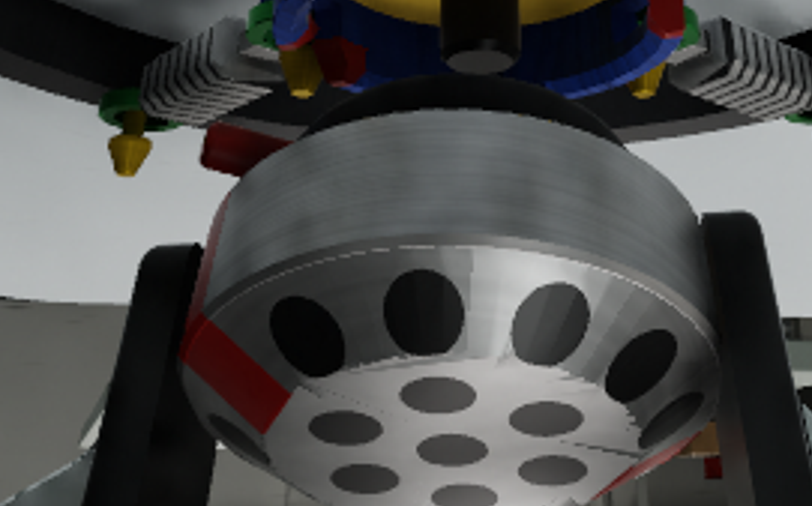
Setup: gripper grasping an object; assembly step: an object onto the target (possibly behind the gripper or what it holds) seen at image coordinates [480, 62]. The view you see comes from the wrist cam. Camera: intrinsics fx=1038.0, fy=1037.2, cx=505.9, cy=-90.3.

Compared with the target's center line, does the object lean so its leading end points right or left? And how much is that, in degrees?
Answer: 1° right
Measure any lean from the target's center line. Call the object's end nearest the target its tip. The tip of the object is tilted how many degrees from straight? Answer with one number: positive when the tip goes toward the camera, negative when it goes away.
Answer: -21°
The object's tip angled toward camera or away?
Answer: away
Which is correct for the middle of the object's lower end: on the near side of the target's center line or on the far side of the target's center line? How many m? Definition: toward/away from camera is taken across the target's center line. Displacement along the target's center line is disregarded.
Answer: 0.0002 m to the near side
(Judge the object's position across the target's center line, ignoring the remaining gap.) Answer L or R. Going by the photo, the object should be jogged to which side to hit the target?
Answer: R
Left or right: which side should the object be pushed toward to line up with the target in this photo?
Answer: right
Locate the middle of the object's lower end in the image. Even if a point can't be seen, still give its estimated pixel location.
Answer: (461, 187)
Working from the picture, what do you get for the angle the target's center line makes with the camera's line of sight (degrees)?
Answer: 68
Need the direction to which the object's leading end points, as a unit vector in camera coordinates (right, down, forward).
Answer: [-0.01, -0.62, 0.78]
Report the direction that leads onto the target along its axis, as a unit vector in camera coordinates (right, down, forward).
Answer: [-0.02, -0.87, 0.50]
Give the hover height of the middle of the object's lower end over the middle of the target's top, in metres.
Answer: 0.0183
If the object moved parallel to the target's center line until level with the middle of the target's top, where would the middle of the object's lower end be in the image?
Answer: (461, 62)
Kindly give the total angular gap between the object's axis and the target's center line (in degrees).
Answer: 21
